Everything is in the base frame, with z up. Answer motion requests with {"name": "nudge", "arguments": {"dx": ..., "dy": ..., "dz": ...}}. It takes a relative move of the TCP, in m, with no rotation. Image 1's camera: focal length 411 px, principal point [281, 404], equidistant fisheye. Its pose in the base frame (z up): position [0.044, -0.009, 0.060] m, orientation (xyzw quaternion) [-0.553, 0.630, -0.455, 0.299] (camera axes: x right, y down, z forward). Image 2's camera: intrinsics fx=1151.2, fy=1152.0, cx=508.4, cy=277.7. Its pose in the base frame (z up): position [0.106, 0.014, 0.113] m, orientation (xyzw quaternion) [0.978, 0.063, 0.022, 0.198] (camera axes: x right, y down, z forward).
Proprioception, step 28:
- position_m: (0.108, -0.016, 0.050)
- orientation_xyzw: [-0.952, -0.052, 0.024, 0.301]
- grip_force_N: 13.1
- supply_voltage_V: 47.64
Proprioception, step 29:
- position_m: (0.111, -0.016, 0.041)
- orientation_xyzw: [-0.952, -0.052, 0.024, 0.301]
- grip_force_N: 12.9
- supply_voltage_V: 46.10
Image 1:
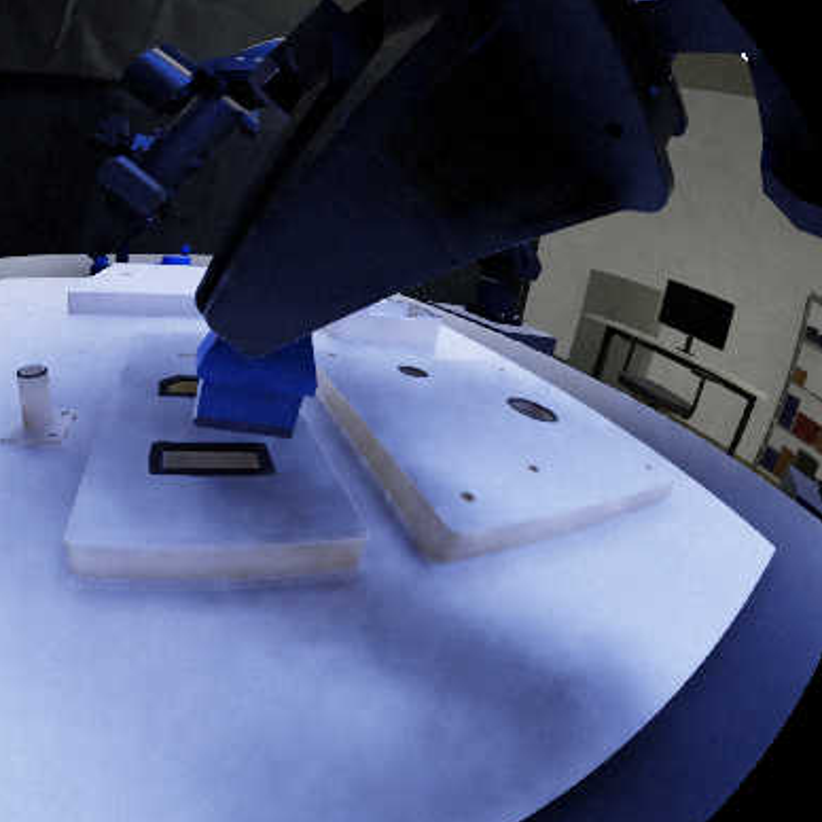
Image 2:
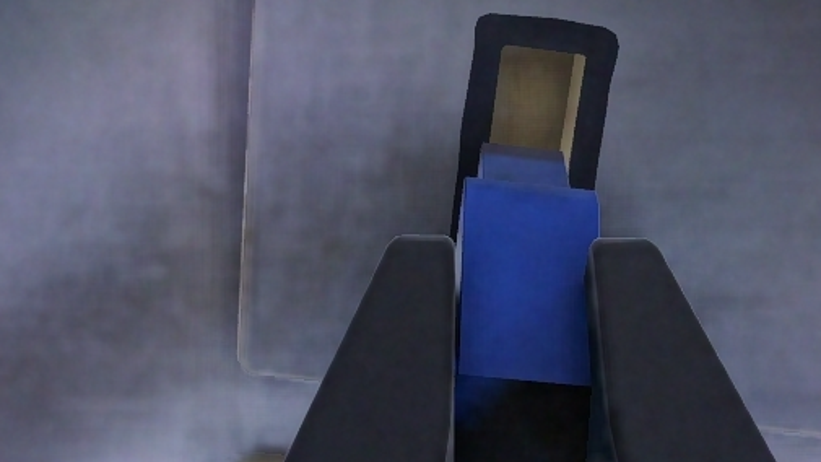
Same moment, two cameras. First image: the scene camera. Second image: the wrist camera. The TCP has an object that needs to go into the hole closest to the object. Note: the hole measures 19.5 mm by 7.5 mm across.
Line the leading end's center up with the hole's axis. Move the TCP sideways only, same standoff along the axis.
{"name": "nudge", "arguments": {"dx": 0.001, "dy": 0.005, "dz": 0.000}}

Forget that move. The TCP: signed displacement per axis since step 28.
(0.003, 0.000, -0.009)
